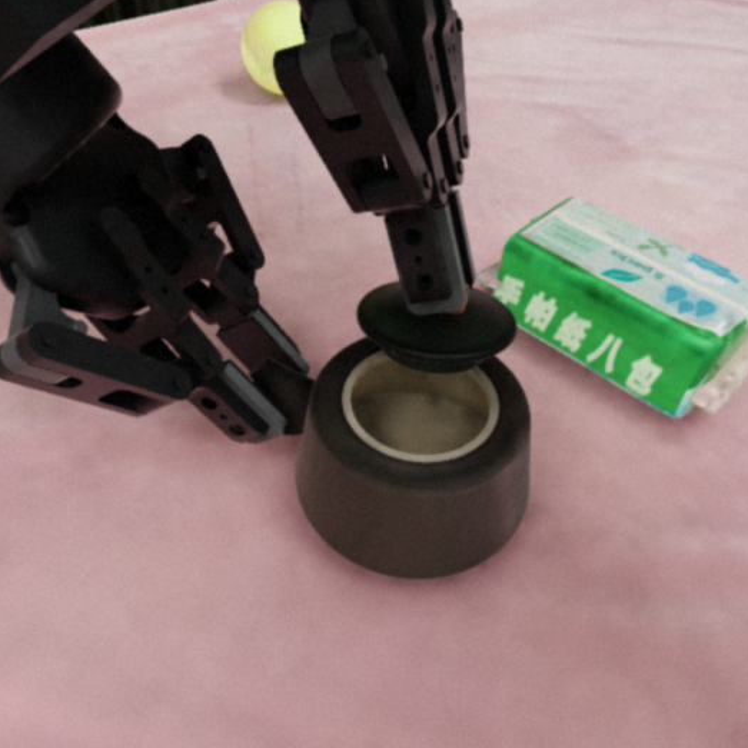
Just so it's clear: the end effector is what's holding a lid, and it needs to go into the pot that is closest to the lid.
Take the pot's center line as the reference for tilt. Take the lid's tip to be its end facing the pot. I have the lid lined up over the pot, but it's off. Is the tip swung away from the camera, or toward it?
Toward the camera.
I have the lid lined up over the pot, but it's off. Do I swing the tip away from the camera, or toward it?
Away from the camera.
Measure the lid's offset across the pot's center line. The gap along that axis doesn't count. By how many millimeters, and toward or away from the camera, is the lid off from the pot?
16.7 mm away from the camera.
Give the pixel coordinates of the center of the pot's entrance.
x=420, y=398
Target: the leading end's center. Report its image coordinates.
x=432, y=344
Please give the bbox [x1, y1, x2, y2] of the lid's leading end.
[378, 317, 486, 373]
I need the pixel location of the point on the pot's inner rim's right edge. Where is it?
x=490, y=407
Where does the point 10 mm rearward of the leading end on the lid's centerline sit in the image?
x=435, y=321
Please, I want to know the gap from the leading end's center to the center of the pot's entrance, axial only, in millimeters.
13.8 mm
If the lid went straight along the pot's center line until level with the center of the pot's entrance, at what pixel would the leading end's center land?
x=429, y=368
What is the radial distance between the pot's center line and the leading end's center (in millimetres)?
16.9 mm
